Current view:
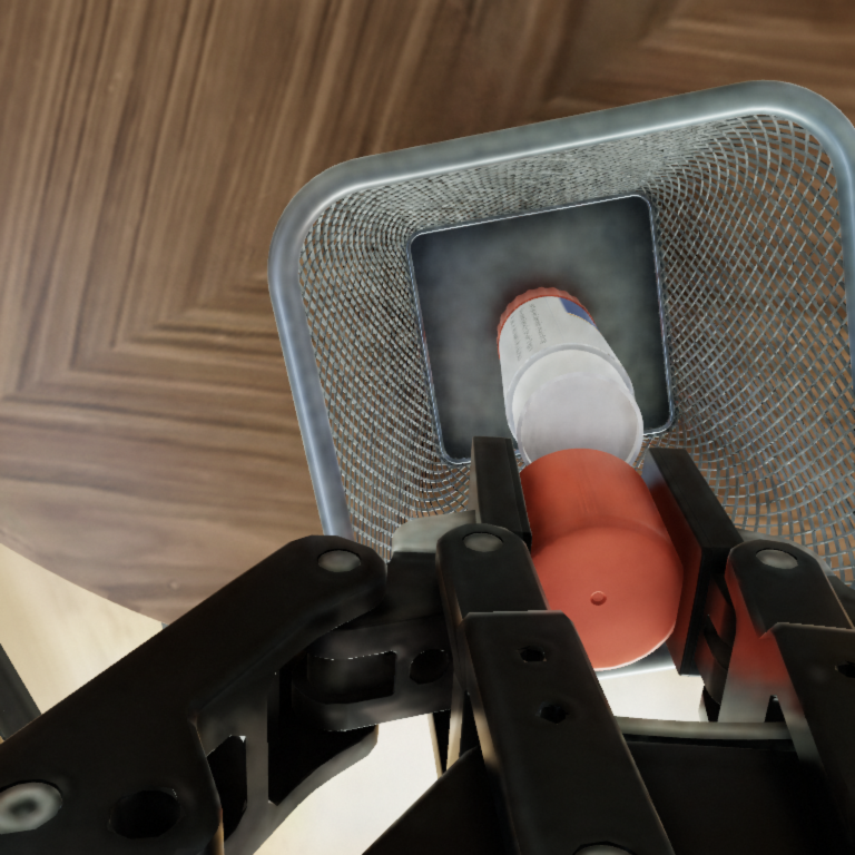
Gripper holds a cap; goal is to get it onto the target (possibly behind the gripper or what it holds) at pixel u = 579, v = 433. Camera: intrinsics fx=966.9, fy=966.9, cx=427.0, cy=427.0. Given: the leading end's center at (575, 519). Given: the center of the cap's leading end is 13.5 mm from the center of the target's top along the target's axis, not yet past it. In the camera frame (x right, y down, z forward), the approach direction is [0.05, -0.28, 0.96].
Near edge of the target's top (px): (561, 374)
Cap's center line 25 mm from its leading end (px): (597, 595)
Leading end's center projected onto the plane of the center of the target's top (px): (568, 492)

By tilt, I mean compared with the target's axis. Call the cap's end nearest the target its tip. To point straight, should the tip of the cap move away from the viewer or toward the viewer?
away

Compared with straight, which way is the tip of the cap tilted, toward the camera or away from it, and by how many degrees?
Toward the camera, 6°

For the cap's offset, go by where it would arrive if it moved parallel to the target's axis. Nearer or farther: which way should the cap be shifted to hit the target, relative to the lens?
Nearer

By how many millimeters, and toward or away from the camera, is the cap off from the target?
10.3 mm away from the camera.
